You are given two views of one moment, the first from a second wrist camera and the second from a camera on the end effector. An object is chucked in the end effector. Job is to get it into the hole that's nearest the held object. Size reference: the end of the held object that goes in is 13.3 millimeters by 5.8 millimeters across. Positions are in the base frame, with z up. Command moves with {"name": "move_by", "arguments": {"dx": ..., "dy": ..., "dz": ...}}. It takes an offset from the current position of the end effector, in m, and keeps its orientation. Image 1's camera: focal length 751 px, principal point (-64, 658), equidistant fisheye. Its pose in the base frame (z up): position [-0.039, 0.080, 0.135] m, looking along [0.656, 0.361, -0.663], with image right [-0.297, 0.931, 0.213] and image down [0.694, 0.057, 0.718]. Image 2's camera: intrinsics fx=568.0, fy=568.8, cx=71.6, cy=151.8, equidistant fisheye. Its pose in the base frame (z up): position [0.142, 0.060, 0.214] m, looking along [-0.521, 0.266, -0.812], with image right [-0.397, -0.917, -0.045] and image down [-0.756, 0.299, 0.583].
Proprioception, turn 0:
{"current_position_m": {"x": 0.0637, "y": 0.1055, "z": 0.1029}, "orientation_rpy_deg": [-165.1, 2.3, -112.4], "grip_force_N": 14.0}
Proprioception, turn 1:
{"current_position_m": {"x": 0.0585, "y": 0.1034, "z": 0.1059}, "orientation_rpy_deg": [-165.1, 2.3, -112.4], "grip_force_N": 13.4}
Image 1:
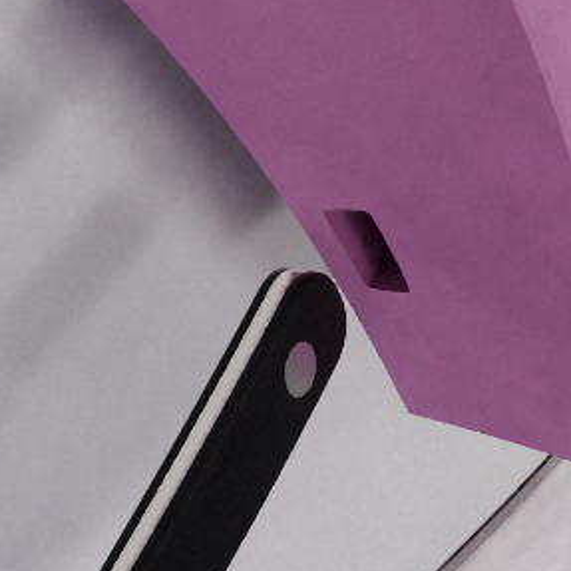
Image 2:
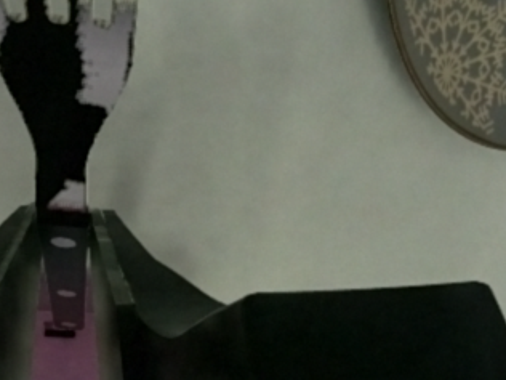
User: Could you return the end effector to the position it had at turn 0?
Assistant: {"name": "move_by", "arguments": {"dx": 0.0052, "dy": 0.0021, "dz": -0.0030}}

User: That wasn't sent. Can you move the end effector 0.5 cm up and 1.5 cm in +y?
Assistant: {"name": "move_by", "arguments": {"dx": 0.0000, "dy": 0.0150, "dz": 0.0050}}
